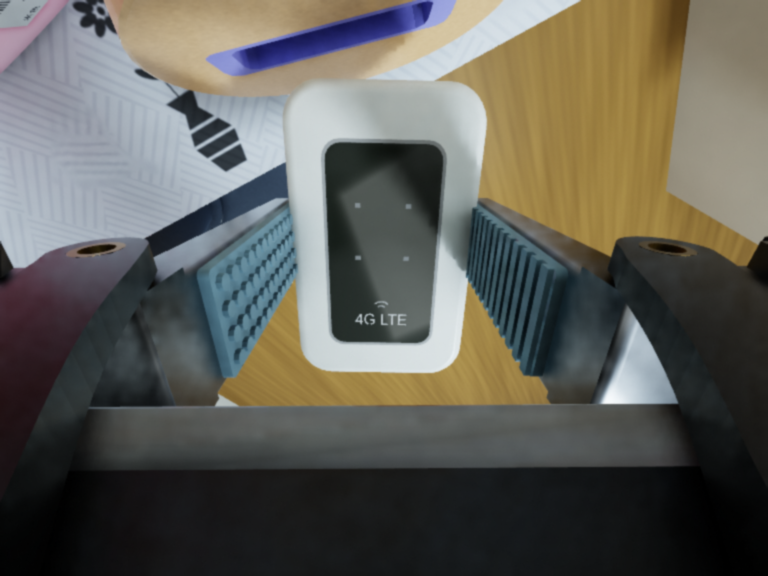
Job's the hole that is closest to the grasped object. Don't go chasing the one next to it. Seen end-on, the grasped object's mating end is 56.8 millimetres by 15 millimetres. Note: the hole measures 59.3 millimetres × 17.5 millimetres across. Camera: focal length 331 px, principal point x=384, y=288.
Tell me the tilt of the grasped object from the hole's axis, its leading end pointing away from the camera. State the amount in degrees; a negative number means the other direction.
-2

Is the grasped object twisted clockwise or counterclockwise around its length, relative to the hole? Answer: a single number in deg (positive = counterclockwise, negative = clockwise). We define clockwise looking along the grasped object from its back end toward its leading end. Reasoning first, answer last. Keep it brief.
Across its leading end, its midline runs from x=304, y=81 to x=466, y=85
Matched to the hole, that would run from x=303, y=80 to x=465, y=85
So it's rolled about 2° counterclockwise
=> +2

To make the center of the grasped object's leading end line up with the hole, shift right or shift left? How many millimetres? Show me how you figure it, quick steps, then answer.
Leading end at x=385, y=83, hole at x=333, y=38
Gap along the axis ≈ 17.5 mm
Pushed straight in, it lands at x=370, y=8
Its miss has a component of 42.5 px right
Scale that way ≈ 3.56 px/mm
Offset = 42.5 / 3.56 = 11.9 mm
=> Left, 11.9 mm

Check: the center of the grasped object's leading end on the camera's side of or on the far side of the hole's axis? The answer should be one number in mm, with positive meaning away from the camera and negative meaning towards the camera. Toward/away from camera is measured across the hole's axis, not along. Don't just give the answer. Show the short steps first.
Leading end at x=385, y=83, hole at x=333, y=38
Gap along the axis ≈ 17.5 mm
Pushed straight in, it lands at x=370, y=8
Its miss has a component of 19.7 px towards the camera
Scale that way ≈ 1.52 px/mm
Offset = 19.7 / 1.52 = 13.0 mm
=> -13.0

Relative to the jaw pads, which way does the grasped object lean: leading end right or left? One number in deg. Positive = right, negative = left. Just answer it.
+1

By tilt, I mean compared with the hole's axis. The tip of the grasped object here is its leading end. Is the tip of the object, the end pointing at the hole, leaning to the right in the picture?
Yes

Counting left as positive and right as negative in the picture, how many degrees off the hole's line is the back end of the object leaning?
14°

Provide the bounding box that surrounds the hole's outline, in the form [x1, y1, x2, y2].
[235, 1, 431, 69]

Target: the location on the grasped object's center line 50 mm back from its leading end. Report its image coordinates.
x=382, y=255

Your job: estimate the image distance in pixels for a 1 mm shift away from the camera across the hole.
1.3

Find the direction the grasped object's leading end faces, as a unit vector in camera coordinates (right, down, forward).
[0.02, -0.93, -0.36]

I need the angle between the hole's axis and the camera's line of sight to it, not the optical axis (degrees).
71°

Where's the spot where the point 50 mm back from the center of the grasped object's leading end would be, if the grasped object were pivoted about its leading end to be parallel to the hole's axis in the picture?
x=418, y=253

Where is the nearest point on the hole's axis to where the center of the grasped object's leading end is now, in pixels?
x=348, y=102
